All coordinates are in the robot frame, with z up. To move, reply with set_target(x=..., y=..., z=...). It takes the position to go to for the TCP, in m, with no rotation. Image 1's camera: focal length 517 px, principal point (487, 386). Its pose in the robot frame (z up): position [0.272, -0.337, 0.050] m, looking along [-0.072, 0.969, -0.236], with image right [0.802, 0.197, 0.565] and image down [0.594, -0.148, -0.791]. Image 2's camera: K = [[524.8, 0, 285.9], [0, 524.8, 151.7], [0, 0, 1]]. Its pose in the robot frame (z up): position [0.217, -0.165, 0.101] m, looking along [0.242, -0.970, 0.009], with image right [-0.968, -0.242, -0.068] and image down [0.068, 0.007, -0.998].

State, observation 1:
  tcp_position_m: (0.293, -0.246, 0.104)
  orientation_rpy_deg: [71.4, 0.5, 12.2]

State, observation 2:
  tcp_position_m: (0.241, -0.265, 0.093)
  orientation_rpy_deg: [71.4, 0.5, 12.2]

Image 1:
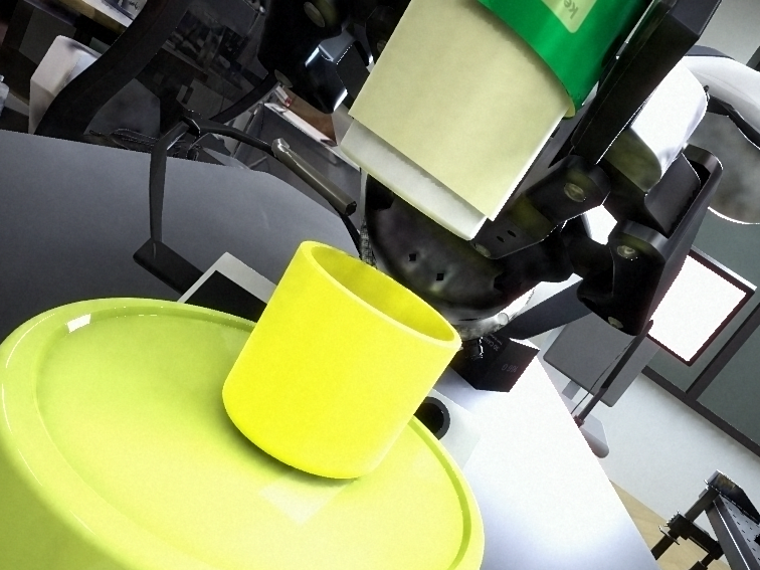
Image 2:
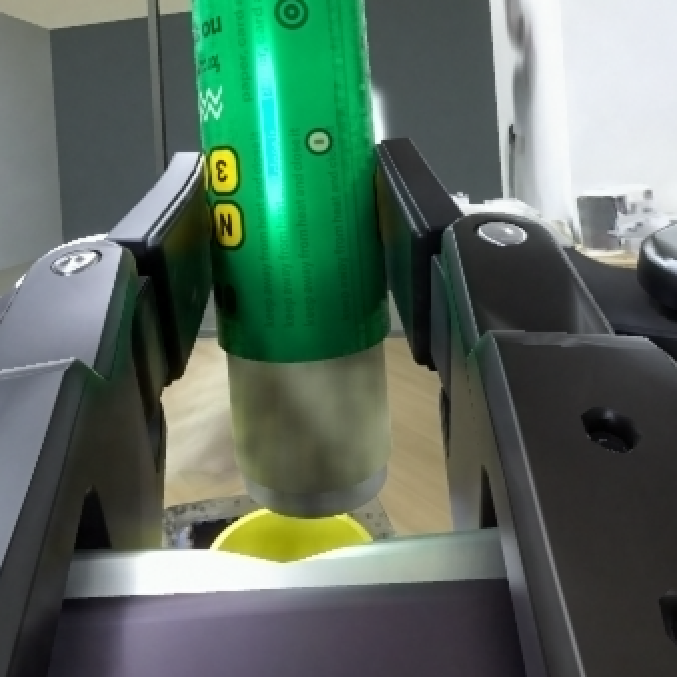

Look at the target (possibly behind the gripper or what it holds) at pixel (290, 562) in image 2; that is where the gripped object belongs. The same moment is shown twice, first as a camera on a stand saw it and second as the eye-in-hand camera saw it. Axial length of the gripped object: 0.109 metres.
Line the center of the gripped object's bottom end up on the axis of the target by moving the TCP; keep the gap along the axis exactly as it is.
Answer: set_target(x=0.246, y=-0.264, z=0.093)
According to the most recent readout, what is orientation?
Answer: [71.4, 0.5, 12.2]
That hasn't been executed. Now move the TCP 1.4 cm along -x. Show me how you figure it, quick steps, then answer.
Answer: Now at (0.241, -0.265, 0.093)
Move by (-0.014, 0.000, 0.000)
x: 0.241 - 0.014 = 0.227
y: -0.265 + 0.000 = -0.265
z: 0.093 + 0.000 = 0.093
So: set_target(x=0.227, y=-0.265, z=0.093)
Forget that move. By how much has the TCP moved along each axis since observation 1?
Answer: (-0.052, -0.019, -0.011)
